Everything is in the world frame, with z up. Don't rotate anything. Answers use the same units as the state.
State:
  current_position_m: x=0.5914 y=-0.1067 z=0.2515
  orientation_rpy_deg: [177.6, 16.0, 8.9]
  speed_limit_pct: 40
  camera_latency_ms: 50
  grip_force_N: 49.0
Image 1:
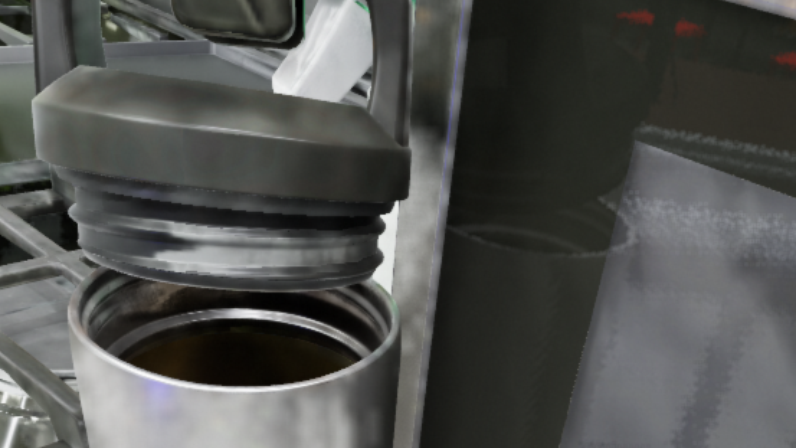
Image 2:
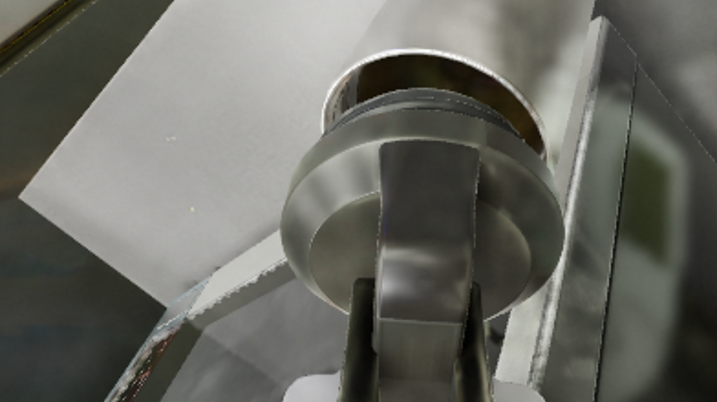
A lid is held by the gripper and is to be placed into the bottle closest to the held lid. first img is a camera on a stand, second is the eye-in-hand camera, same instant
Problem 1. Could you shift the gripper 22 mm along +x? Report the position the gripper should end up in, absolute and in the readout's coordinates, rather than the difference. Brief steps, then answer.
Now at x=0.5914 y=-0.1067 z=0.2515
Move by x=0.0220 y=0.0000 z=0.0000
x: 0.5914 + 0.0220 = 0.6134
y: -0.1067 + 0.0000 = -0.1067
z: 0.2515 + 0.0000 = 0.2515
Final answer: x=0.6134 y=-0.1067 z=0.2515
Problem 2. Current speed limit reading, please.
40%
